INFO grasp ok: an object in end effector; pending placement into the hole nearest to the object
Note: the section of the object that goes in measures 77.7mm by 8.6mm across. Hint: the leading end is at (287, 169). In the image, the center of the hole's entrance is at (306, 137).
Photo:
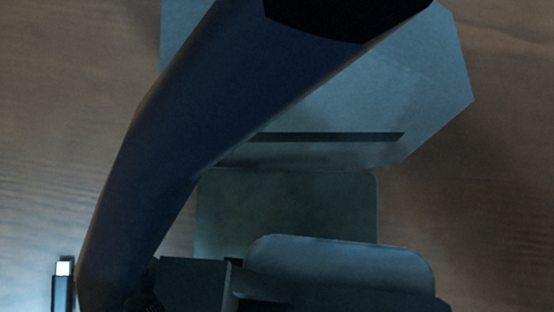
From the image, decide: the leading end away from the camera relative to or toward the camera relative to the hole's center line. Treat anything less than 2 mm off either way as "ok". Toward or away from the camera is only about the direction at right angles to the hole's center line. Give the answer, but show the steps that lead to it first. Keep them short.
Leading end at (287, 169), hole at (306, 137)
Gap along the axis ≈ 4.5 mm
Pushed straight in, it lands at (286, 159)
Its miss has a component of 20.4 px away from the camera
Scale that way ≈ 0.88 px/mm
Offset = 20.4 / 0.88 = 23.2 mm
=> Away

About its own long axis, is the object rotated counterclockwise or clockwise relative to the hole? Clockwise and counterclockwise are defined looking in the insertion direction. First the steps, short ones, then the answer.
Across its leading end, its midline runs from (201, 167) to (372, 171)
Matched to the hole, that would run from (200, 165) to (368, 173)
So it's rolled about 10° counterclockwise
=> Counterclockwise

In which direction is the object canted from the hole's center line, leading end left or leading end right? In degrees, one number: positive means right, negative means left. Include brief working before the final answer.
Leading end at (287, 169)
20 mm back along its center line: (286, 215)
If it were straight, that would be at (290, 214)
The difference has a component of 5.3 px left
At about 2.35 px/mm, that's 5.3 / 2.35 = 2.3 mm
Its tail end leans asin(2.3 / 20) = 7° that way, so its leading end points right
=> 7

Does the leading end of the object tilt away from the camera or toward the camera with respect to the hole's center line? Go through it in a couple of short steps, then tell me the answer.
If it were straight, the object would be seen about 71° from end-on
It's seen about 83° from end-on
Its tail end leans 83 - 71 = 12° away from the camera, so its leading end points toward the camera
=> Toward

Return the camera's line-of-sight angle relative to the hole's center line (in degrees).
67 degrees

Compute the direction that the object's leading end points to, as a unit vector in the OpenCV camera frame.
[0.03, -0.99, 0.16]

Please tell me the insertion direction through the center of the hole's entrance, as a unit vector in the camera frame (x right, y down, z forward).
[-0.07, -0.93, 0.35]

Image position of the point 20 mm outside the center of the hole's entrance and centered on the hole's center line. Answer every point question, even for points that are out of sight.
(311, 186)
